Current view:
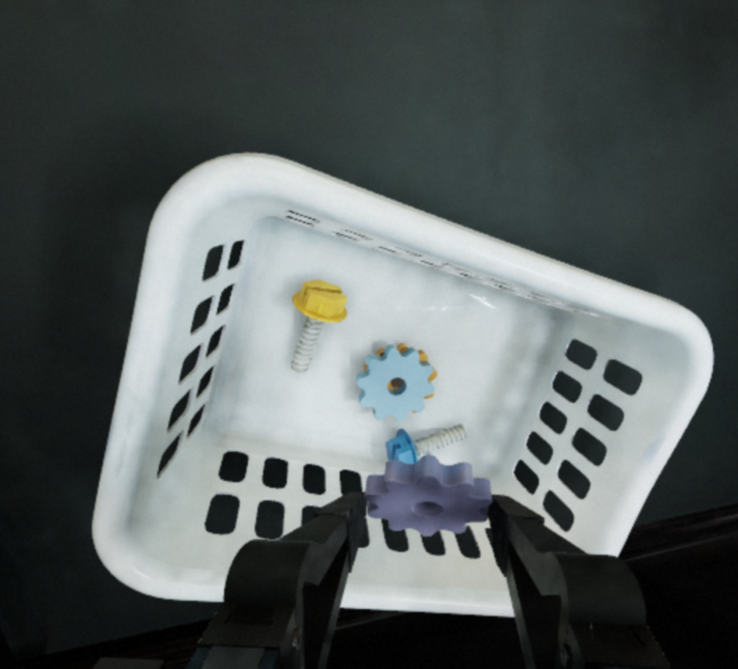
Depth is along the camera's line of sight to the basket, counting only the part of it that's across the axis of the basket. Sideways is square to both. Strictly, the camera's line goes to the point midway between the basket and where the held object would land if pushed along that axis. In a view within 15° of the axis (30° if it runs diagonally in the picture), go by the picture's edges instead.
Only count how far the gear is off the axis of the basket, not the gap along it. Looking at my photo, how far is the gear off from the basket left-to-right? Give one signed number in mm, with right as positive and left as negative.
-12.2 mm

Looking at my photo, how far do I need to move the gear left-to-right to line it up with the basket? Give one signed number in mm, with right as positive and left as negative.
+12.2 mm

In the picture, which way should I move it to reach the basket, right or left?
right

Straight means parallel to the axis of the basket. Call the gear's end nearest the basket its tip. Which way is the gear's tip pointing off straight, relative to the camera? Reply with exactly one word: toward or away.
toward

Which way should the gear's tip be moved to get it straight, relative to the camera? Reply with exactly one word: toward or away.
away

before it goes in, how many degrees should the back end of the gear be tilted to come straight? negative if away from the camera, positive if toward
+18°

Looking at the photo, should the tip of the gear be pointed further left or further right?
It should be pointed further left.
